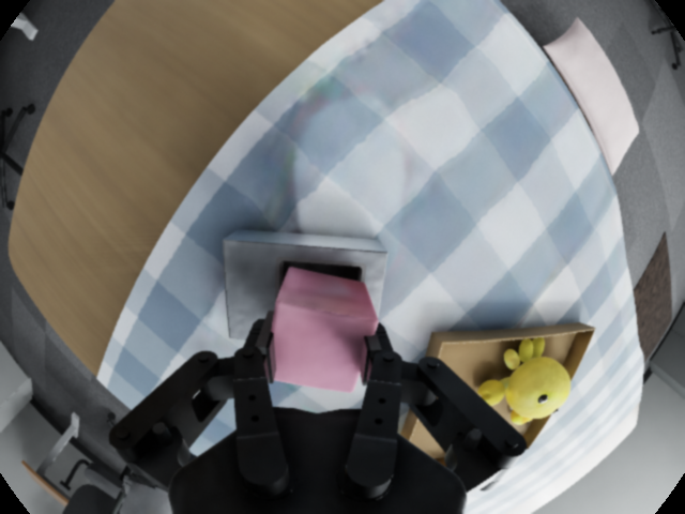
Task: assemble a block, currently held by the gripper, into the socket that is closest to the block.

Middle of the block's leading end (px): (319, 308)
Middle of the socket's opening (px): (318, 301)
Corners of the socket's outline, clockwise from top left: (279, 260), (362, 266), (353, 336), (279, 331)
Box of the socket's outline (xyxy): [279, 260, 362, 336]
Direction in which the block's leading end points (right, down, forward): [-0.06, -0.28, 0.96]
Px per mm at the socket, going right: 1.6
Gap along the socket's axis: 0.7 mm
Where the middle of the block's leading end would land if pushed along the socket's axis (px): (319, 307)
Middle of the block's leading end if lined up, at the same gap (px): (318, 301)
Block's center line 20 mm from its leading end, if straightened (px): (318, 324)
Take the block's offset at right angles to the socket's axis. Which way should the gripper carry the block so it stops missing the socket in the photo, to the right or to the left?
It should carry it to the left.
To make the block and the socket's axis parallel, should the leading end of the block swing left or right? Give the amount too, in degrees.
1° right
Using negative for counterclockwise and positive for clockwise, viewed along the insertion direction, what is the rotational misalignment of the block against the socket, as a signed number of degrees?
+9°
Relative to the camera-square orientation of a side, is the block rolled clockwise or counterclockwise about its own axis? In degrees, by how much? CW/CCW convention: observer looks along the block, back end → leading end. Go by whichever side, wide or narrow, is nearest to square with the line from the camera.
10° clockwise
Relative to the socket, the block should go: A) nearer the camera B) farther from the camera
A
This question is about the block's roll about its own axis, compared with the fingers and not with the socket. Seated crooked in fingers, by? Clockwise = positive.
+11°
